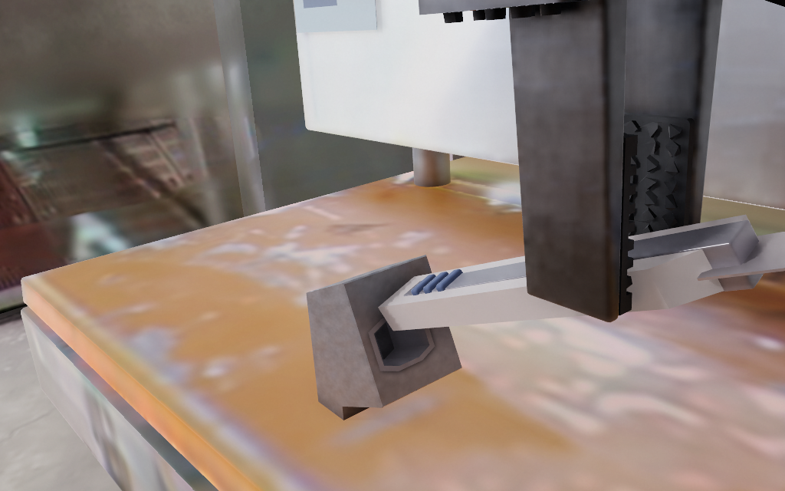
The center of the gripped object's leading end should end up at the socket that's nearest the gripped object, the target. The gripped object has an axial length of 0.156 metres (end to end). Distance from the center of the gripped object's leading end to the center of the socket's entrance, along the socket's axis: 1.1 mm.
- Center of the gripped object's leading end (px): [403, 303]
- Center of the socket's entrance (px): [402, 339]
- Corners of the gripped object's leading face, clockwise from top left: [377, 307], [414, 276], [428, 299], [393, 330]
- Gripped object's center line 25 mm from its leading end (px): [445, 297]
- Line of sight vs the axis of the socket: 34.8°
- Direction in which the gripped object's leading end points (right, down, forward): [-0.52, 0.15, 0.84]
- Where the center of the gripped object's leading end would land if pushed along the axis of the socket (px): [401, 303]
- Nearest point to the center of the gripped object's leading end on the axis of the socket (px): [404, 339]
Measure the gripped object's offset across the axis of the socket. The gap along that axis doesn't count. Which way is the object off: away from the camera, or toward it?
away
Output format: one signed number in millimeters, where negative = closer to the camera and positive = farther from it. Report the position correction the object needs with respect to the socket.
-2.1
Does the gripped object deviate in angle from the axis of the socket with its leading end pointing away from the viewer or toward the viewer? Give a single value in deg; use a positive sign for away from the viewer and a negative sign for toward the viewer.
2.5
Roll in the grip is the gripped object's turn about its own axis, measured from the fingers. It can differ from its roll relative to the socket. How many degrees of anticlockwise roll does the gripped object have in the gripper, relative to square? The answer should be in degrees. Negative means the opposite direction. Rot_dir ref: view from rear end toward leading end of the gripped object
17.8
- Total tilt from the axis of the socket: 2.9°
